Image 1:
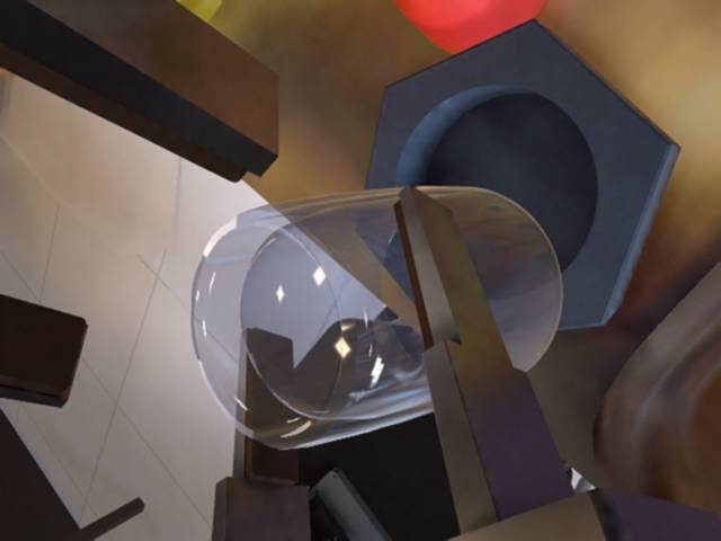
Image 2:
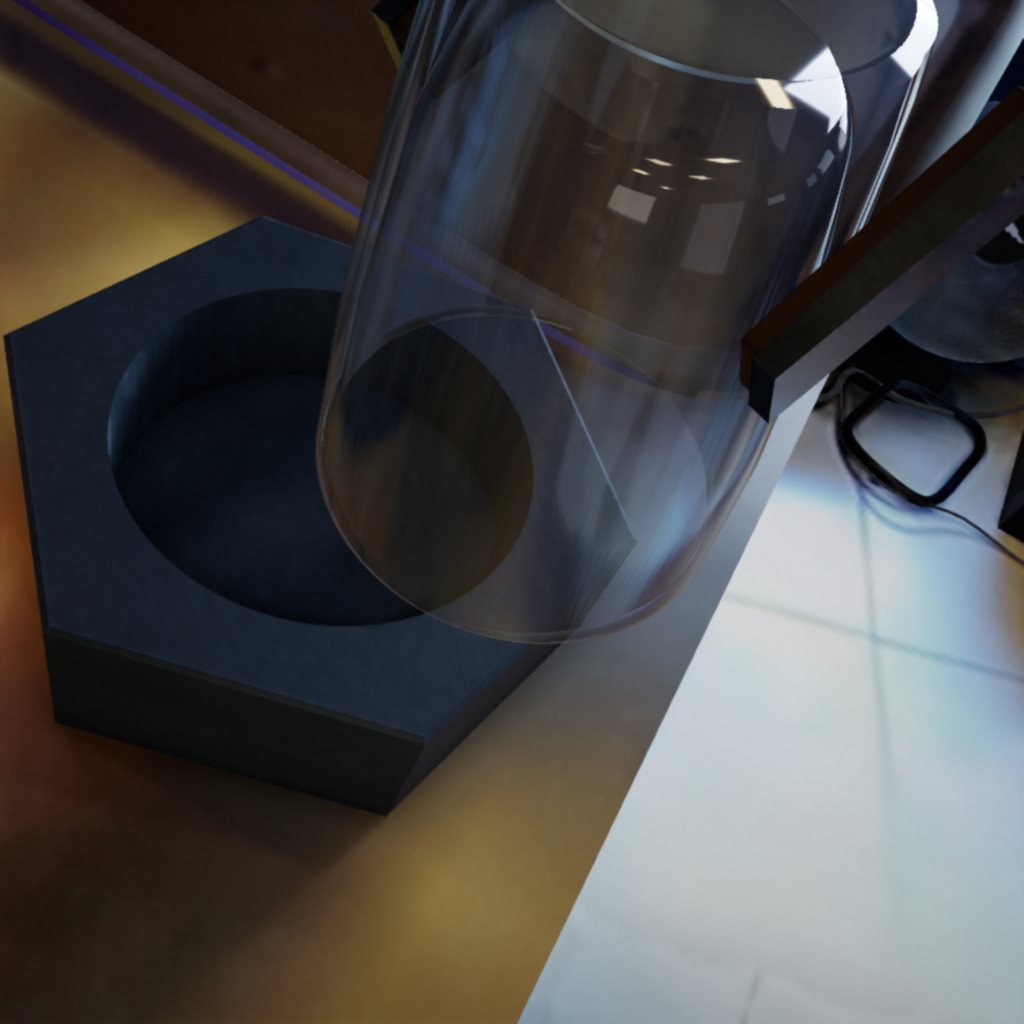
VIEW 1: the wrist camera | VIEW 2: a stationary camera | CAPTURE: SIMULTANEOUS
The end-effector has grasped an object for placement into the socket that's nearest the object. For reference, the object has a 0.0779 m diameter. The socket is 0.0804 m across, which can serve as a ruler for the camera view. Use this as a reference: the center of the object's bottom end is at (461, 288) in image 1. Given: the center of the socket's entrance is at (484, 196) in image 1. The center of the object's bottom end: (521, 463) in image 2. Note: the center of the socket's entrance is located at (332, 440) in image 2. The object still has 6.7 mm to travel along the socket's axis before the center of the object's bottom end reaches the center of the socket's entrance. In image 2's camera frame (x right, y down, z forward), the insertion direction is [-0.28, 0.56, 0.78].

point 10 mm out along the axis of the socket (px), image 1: (473, 197)
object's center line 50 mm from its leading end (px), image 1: (389, 303)
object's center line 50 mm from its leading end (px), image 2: (587, 278)
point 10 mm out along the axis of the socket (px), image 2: (340, 406)
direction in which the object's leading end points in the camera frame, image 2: [-0.20, 0.53, 0.82]
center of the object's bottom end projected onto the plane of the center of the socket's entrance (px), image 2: (511, 484)
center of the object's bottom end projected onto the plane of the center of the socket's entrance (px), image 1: (468, 285)

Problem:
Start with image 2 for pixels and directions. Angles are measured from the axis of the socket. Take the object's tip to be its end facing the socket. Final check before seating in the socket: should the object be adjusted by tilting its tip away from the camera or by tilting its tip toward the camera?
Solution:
It should be adjusted by tilting its tip 3.6° toward the camera.

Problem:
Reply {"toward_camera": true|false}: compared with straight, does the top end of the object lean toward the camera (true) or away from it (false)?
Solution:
{"toward_camera": true}

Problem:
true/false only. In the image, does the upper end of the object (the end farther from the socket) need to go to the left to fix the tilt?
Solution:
false

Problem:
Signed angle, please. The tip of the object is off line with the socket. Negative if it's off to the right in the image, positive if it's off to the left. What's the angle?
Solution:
-4.0°

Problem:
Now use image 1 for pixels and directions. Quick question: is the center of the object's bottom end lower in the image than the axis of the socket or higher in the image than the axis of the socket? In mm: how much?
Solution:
lower, 31.8 mm

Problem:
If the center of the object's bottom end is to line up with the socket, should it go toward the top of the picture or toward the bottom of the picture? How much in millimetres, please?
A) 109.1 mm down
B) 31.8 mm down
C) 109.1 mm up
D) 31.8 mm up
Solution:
D

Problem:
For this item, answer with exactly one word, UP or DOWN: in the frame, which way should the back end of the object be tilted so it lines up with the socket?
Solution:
DOWN

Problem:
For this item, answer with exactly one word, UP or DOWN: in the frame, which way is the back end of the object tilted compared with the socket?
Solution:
UP
